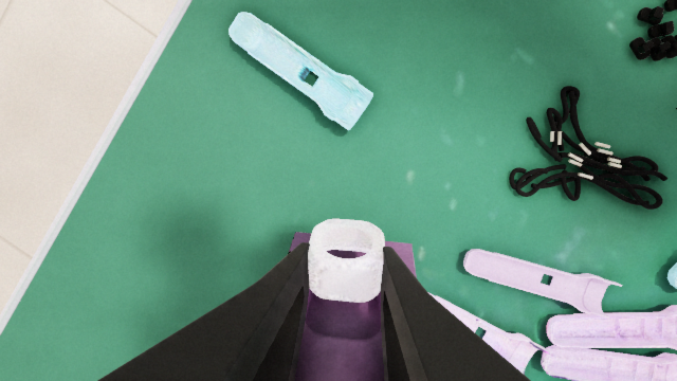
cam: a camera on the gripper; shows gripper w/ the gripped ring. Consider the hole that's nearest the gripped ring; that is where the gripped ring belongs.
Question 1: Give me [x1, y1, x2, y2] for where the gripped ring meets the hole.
[290, 230, 440, 380]
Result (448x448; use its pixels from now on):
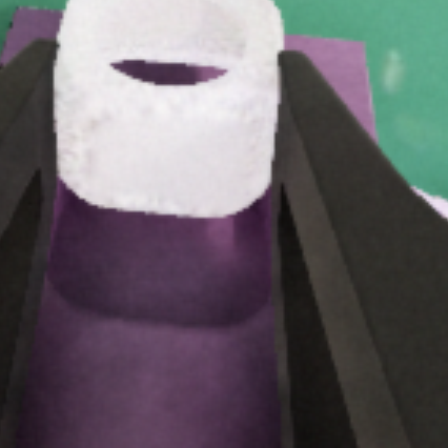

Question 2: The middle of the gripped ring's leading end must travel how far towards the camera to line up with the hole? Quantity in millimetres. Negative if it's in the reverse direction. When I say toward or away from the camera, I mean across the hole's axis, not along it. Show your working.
Leading end at (166, 127), hole at (162, 220)
Gap along the axis ≈ 12.2 mm
Pushed straight in, it lands at (160, 194)
Its miss has a component of 25.9 px away from the camera
Scale that way ≈ 6.27 px/mm
Offset = 25.9 / 6.27 = 4.1 mm
Answer: 4.1

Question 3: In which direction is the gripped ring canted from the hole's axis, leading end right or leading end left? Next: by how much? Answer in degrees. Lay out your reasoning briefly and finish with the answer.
Leading end at (166, 127)
10 mm back along its center line: (169, 67)
If it were straight, that would be at (171, 68)
The difference has a component of 2.5 px left
At about 8.4 px/mm, that's 2.5 / 8.4 = 0.3 mm
Its back end leans asin(0.3 / 10) = 2° that way, so its leading end points right
Answer: Right, 2°
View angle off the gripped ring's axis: 44°
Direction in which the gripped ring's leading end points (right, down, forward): [-0.02, 0.85, 0.52]
